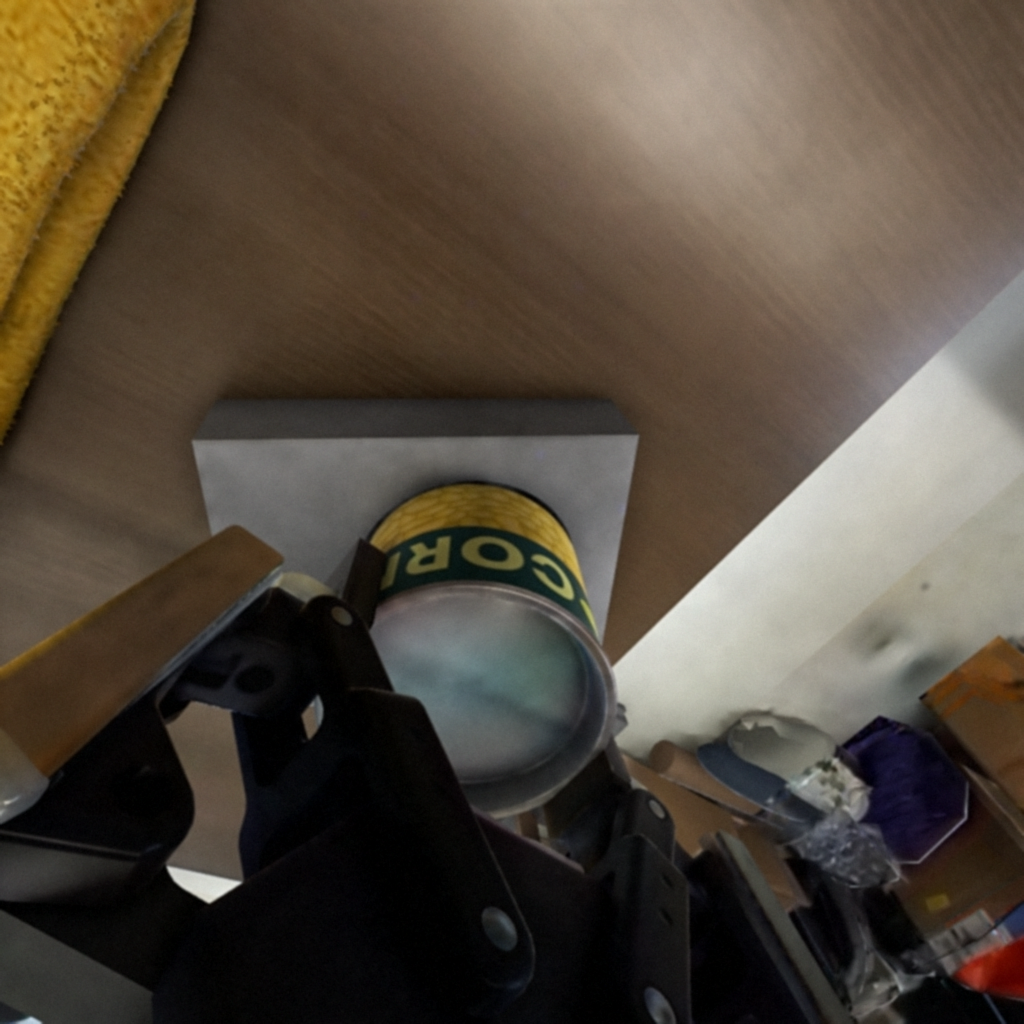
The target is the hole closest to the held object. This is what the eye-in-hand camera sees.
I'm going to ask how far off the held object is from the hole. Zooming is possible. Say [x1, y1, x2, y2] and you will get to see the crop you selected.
[160, 430, 620, 890]
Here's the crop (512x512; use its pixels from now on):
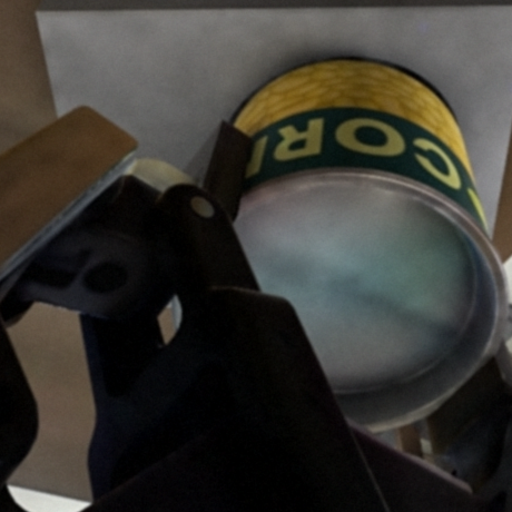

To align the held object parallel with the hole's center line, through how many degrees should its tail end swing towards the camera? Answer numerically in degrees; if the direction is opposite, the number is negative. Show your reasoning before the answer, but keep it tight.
If it were straight, the held object would be seen about 38° from end-on
It's seen about 31° from end-on
Its tail end leans 38 - 31 = 7° closer to the camera, so its leading end points farther from the camera
Answer: -7

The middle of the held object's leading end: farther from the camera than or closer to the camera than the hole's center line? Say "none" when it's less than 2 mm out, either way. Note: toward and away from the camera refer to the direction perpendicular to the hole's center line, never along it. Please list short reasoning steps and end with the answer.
Leading end at [346, 170], hole at [342, 163]
Gap along the axis ≈ 7.1 mm
Pushed straight in, it lands at [343, 154]
Its miss has a component of 8.2 px closer to the camera
Scale that way ≈ 2.89 px/mm
Offset = 8.2 / 2.89 = 2.8 mm
Answer: Closer

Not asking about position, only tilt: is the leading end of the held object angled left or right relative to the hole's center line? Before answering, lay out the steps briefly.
Leading end at [346, 170]
50 mm back along its center line: [342, 296]
If it were straight, that would be at [372, 317]
The difference has a component of 25.6 px left
At about 4.88 px/mm, that's 25.6 / 4.88 = 5.2 mm
Its tail end leans asin(5.2 / 50) = 6° that way, so its leading end points right
Answer: Right
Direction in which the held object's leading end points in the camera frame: [-0.04, -0.41, 0.91]
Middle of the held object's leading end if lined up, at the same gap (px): [345, 179]
